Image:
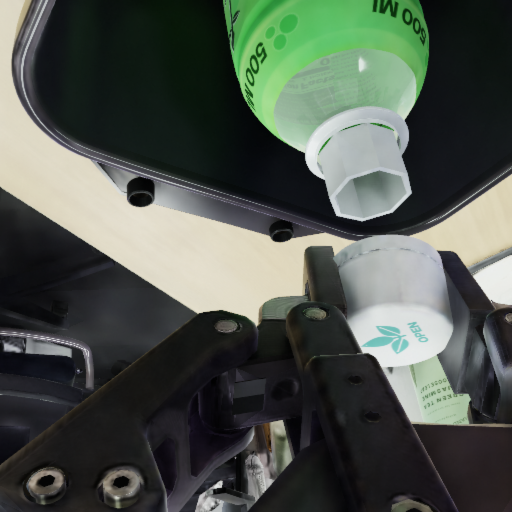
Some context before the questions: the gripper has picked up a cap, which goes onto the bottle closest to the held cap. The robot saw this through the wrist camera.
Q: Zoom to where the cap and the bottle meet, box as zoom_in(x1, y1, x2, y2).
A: zoom_in(202, 80, 512, 390)
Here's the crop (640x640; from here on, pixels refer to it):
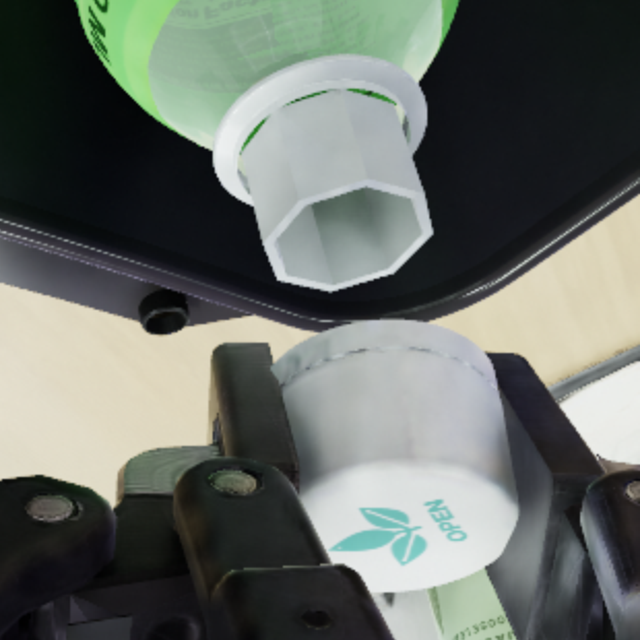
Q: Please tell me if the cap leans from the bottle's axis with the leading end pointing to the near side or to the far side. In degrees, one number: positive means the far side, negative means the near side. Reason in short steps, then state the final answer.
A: If it were straight, the cap would be seen about 60° from end-on
It's seen about 53° from end-on
Its tail end leans 60 - 53 = 7° to the near side, so its leading end points to the far side
So: 7
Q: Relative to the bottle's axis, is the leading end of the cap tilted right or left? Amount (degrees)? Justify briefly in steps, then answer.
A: Leading end at x=374, y=393
20 mm back along its center line: x=391, y=529
If it were straight, that would be at x=413, y=535
The difference has a component of 20.1 px left
At about 8.66 px/mm, that's 20.1 / 8.66 = 2.3 mm
Its tail end leans asin(2.3 / 20) = 7° that way, so its leading end points right
So: Right, 7°
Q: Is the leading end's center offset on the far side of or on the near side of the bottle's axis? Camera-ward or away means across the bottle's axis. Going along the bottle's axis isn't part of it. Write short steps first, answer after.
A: Leading end at x=374, y=393, bottle at x=348, y=238
Gap along the axis ≈ 27.2 mm
Pushed straight on, it lands at x=328, y=228
Its miss has a component of 15.4 px to the near side
Scale that way ≈ 4.32 px/mm
Offset = 15.4 / 4.32 = 3.6 mm
So: Near side
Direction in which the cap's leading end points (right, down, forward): [0.03, -0.78, 0.62]
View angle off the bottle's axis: 53°
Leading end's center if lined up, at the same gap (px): x=395, y=401
